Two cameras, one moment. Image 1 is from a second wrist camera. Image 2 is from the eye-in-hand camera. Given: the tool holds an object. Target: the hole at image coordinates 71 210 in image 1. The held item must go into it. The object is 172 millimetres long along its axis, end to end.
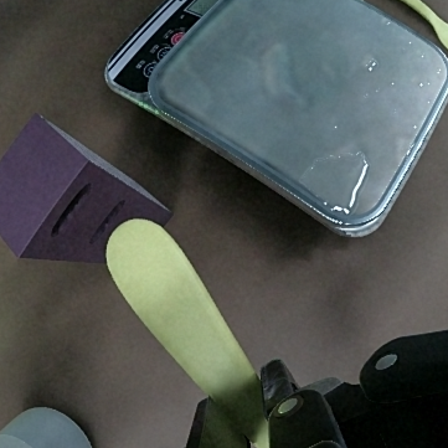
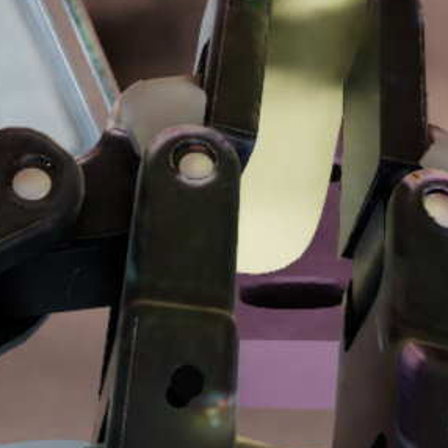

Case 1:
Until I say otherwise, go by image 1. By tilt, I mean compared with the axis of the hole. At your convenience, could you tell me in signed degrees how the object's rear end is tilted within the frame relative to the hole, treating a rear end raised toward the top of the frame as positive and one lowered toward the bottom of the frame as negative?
-14°
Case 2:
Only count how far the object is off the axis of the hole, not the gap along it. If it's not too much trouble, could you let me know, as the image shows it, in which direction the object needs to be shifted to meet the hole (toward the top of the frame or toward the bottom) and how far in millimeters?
Toward the bottom of the frame, 7.7 mm
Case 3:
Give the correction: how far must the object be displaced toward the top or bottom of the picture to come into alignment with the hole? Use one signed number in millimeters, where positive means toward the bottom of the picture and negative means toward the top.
+7.7 mm
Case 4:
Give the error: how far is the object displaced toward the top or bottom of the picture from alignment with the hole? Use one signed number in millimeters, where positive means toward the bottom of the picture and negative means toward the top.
-7.7 mm
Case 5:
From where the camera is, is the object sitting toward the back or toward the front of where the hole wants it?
front
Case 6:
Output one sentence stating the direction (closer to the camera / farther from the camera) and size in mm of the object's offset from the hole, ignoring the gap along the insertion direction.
The object is 7.4 mm closer to the camera.
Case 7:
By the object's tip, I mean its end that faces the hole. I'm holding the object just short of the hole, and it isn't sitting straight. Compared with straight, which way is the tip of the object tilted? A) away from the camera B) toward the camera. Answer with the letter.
B
